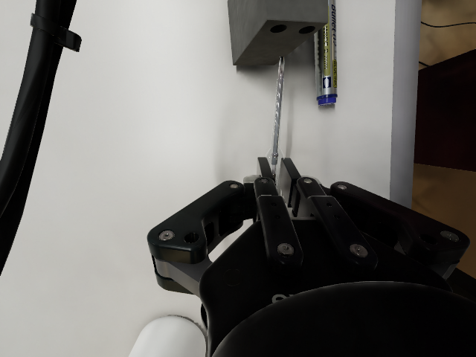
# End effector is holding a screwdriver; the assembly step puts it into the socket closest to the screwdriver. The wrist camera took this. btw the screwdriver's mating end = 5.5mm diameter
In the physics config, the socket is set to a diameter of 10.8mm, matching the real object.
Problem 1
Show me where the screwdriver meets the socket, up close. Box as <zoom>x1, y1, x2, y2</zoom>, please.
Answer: <zoom>220, 10, 320, 110</zoom>
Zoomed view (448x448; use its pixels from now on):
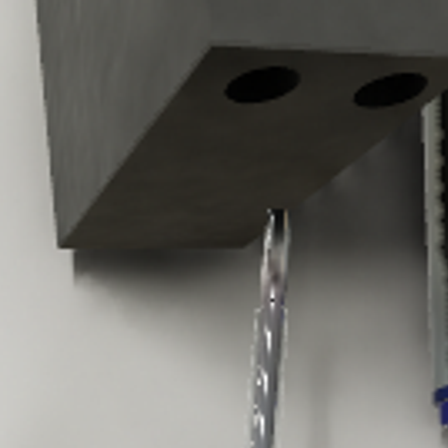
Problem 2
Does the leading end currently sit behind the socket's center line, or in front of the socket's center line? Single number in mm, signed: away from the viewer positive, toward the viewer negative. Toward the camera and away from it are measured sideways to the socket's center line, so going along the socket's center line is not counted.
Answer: +2
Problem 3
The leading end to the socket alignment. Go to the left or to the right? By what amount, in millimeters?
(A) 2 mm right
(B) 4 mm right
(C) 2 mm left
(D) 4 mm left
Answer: C
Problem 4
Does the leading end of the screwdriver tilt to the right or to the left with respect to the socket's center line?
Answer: right
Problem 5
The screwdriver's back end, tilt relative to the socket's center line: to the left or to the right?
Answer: left
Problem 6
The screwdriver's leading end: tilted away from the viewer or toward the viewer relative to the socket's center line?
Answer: toward
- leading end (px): [279, 209]
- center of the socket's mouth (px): [262, 85]
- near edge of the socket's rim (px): [261, 68]
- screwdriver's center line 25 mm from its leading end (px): [266, 386]
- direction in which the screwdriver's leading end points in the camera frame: [0.03, -0.96, -0.27]
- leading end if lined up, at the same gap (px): [268, 206]
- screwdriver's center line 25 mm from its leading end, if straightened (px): [288, 384]
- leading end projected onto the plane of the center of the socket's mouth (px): [273, 90]
